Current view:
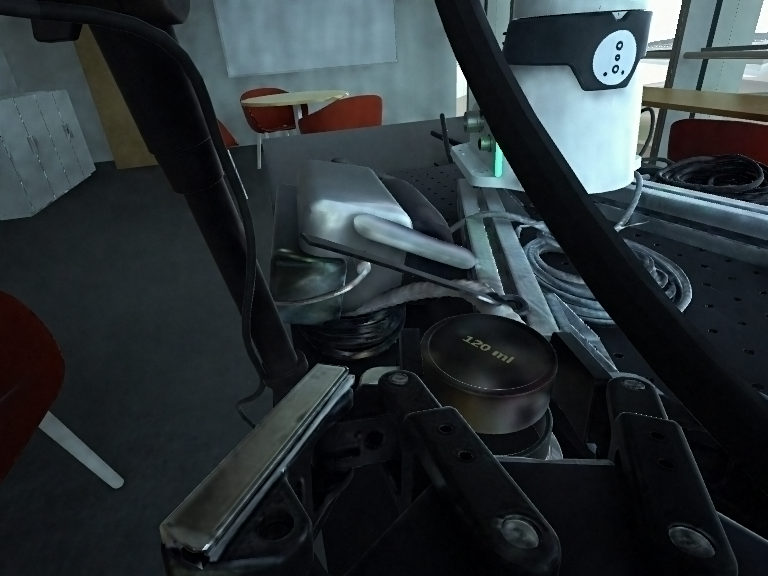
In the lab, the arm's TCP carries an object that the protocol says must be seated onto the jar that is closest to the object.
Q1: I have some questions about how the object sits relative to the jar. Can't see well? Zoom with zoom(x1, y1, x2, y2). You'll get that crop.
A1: zoom(380, 300, 640, 560)
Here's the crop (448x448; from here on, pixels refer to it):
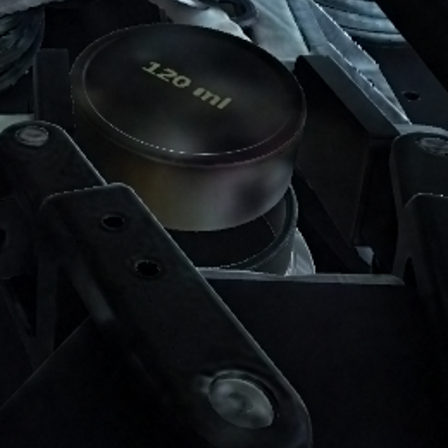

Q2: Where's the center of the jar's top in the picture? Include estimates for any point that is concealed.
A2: [192, 191]

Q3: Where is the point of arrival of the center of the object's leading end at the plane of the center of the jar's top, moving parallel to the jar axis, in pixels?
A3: [174, 198]

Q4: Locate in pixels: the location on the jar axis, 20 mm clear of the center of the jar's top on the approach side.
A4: [196, 121]

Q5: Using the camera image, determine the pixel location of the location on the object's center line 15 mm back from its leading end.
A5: [185, 89]

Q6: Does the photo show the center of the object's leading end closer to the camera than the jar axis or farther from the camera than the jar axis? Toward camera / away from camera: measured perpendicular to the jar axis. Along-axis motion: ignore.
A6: Closer

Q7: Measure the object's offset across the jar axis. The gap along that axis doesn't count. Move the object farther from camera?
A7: Yes

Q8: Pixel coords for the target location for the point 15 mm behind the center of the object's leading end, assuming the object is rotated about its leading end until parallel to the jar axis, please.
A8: [179, 89]

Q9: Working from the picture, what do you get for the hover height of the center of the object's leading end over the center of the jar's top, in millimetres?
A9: 15.0 mm

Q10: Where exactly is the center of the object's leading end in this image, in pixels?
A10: [176, 146]

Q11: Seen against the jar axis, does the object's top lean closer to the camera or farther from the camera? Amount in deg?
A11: Farther, 1 deg

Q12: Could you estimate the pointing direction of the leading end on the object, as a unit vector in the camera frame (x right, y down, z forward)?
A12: [-0.01, 0.88, 0.47]
